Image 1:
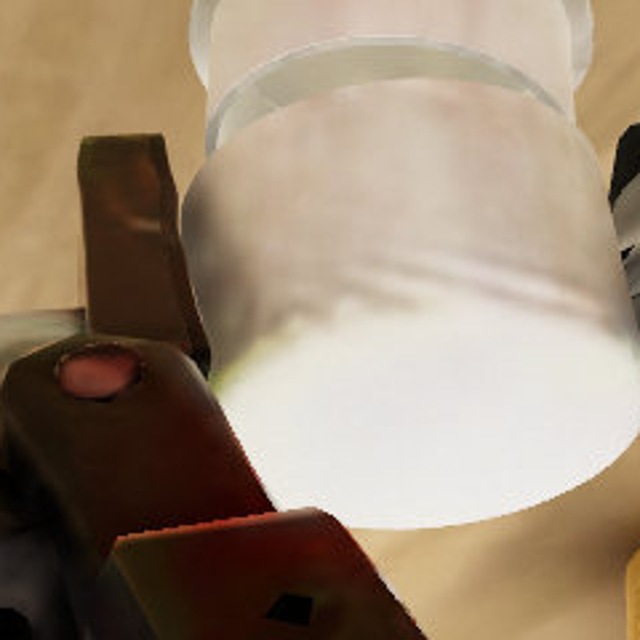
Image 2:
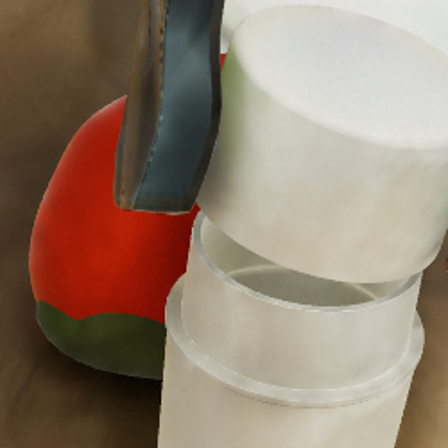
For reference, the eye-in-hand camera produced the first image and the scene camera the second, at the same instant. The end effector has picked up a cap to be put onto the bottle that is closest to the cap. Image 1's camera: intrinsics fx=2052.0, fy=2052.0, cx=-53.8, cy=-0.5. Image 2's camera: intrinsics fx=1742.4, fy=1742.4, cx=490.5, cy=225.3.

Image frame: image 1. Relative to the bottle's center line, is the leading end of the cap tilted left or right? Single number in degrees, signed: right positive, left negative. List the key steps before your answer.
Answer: Leading end at (388, 209)
20 mm back along its center line: (427, 435)
If it were straight, that would be at (384, 430)
The difference has a component of 43.8 px right
At about 14.15 px/mm, that's 43.8 / 14.15 = 3.1 mm
Its back end leans asin(3.1 / 20) = 9° that way, so its leading end points left
So: -9

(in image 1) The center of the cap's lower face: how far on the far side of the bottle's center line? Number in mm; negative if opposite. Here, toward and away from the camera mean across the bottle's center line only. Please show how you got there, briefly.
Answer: Image 1: leading end at (388, 209), bottle at (386, 159)
Image 2: leading end at (316, 203), bottle at (309, 240)
Let g be the gap along the axis, d the offset away from image 1's camera, and s the offset to the right in image 1
s ≈ 0.2 mm
In image 1 it looks 3.9 mm out along the axis: 0.78 g + 0.62 d = 3.9
In image 2 it looks 4.7 mm out along the axis: 0.84 g - 0.51 d + 0.17 s = 4.7
Solving: g = 5.3 mm, d = -0.4 mm
So: -0.4

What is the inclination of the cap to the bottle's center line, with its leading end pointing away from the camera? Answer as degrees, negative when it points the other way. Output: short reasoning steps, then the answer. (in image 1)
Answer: If it were straight, the cap would be seen about 53° from end-on
It's seen about 56° from end-on
Its back end leans 56 - 53 = 3° away from the camera, so its leading end points toward the camera
So: -3
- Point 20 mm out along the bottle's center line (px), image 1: (382, 370)
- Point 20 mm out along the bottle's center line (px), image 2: (330, 101)
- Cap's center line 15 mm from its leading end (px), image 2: (351, 101)
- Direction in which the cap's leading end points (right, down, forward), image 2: [-0.33, 0.81, 0.48]
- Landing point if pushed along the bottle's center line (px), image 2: (310, 239)
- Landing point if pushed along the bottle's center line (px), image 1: (389, 156)

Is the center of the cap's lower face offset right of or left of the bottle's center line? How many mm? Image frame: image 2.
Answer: Right, 0.1 mm
